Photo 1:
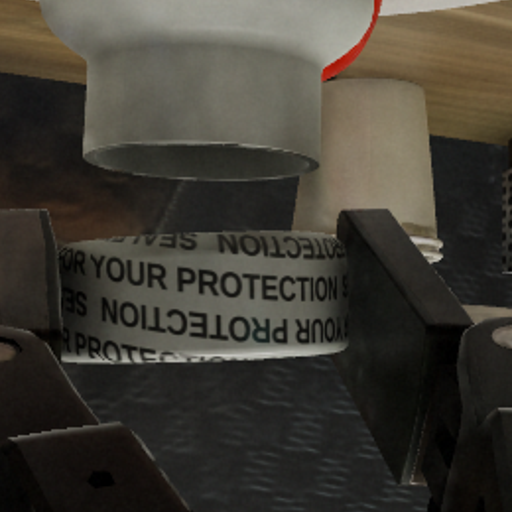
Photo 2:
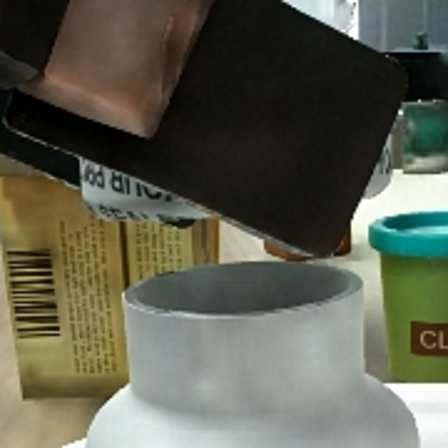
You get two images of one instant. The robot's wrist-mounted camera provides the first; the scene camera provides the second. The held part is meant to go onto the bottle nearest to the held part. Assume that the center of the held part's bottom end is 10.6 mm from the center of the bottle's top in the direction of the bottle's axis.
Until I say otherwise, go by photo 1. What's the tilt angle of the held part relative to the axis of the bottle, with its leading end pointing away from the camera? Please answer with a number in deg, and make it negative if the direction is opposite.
-2

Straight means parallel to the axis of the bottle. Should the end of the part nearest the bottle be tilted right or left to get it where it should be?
right
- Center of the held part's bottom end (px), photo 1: (197, 242)
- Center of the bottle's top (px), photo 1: (201, 163)
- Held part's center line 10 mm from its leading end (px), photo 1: (199, 317)
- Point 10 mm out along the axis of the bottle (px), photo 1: (197, 238)
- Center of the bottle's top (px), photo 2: (240, 285)
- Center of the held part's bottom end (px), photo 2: (236, 206)
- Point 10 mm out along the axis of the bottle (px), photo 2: (237, 210)
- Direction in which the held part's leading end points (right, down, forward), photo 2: [0.09, 0.98, 0.20]
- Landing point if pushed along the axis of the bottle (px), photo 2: (240, 285)
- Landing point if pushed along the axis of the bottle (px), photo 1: (200, 163)

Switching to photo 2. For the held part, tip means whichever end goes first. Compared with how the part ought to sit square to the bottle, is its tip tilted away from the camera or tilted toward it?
Toward it

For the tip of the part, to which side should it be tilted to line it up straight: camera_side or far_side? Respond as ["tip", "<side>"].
["tip", "far_side"]
